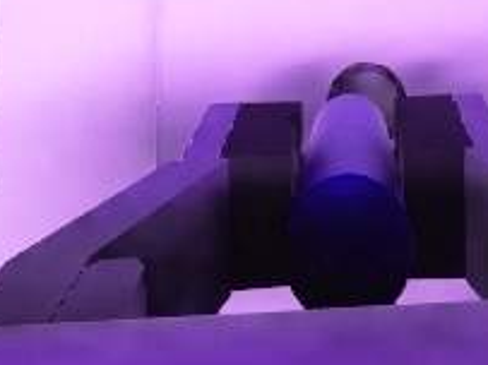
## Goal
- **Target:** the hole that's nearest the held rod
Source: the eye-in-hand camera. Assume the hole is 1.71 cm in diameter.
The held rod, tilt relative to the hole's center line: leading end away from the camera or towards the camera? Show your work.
Leading end at (349, 133)
30 mm back along its center line: (349, 188)
If it were straight, that would be at (351, 216)
The difference has a component of 27.3 px towards the camera
At about 7.03 px/mm, that's 27.3 / 7.03 = 3.9 mm
Its tail end leans asin(3.9 / 30) = 7° that way, so its leading end points away from the camera
Final answer: away
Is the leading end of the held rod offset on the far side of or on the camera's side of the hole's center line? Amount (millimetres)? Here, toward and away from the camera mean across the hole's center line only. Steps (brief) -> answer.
Leading end at (349, 133), hole at (367, 105)
Gap along the axis ≈ 28.9 mm
Pushed straight in, it lands at (348, 87)
Its miss has a component of 19.3 px towards the camera
Scale that way ≈ 3.92 px/mm
Offset = 19.3 / 3.92 = 4.9 mm
Final answer: 4.9 mm to the camera's side
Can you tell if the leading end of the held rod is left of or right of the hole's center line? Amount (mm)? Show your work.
Leading end at (349, 133), hole at (367, 105)
Gap along the axis ≈ 28.9 mm
Pushed straight in, it lands at (348, 87)
Its miss has a component of 17.5 px left
Scale that way ≈ 3.73 px/mm
Offset = 17.5 / 3.73 = 4.7 mm
Final answer: 4.7 mm left
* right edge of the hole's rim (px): (399, 101)
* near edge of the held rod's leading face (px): (346, 93)
